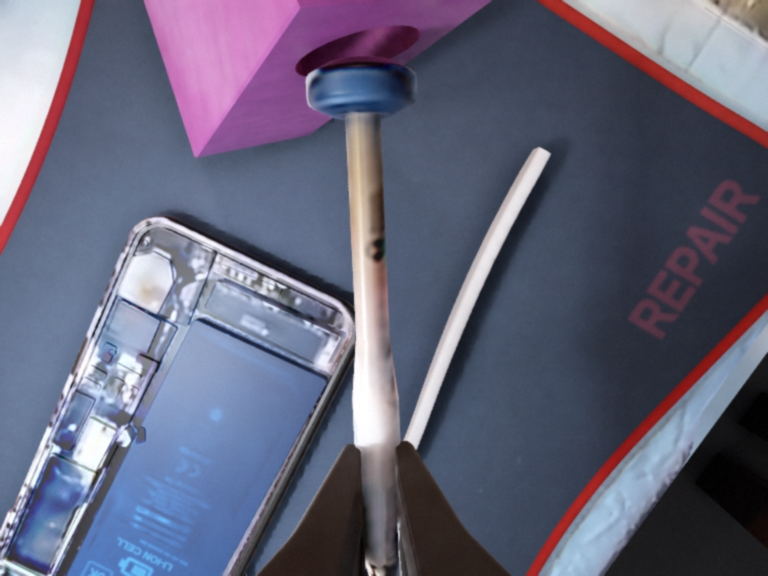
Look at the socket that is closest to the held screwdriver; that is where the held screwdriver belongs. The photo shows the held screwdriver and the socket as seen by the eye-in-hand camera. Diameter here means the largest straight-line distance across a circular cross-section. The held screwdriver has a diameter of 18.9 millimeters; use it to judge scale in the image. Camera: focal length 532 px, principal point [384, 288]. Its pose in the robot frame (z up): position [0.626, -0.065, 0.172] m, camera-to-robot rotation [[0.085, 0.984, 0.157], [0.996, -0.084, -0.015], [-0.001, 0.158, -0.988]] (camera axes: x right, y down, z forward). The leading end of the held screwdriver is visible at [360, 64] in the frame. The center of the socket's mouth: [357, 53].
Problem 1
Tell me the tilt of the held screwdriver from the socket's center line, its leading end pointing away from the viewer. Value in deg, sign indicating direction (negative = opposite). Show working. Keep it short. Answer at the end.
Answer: If it were straight, the held screwdriver would be seen about 76° from end-on
It's seen about 77° from end-on
Its rear end leans 77 - 76 = 1° away from the viewer, so its leading end points toward the viewer
Final answer: -1

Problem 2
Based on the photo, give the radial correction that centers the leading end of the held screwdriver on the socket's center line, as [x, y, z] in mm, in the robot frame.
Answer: [0.0, 0.0, -1.6]

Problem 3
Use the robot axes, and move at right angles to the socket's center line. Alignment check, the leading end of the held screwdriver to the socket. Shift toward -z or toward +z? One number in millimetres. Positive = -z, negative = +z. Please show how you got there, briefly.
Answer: Move to the right ≈ 0.0 mm, along [-0.18, 0.98, 0.02]
Move away from the viewer ≈ 1.6 mm, along [0.00, 0.02, -1.00]
z: 0.0 × 0.02 + 1.6 × -1.0 = -1.6 mm
Final answer: 1.6

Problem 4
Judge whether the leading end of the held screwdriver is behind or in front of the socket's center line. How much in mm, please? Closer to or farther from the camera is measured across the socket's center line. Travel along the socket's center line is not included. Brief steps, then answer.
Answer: Leading end at [360, 64], socket at [357, 53]
Gap along the axis ≈ 2.3 mm
Pushed straight in, it lands at [357, 51]
Its miss has a component of 2.6 px toward the viewer
Scale that way ≈ 1.65 px/mm
Offset = 2.6 / 1.65 = 1.6 mm
Final answer: 1.6 mm in front

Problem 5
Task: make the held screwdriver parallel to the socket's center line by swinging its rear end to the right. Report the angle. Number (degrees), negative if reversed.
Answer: 14

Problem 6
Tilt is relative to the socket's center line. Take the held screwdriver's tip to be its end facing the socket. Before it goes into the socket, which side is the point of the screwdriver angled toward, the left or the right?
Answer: It's angled toward the right.
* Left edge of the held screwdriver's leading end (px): [310, 66]
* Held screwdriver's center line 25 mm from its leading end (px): [366, 212]
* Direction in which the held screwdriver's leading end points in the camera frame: [-0.03, -0.98, -0.17]
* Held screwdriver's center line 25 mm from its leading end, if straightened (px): [399, 207]
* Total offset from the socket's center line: 1.6 mm
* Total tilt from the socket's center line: 14 deg
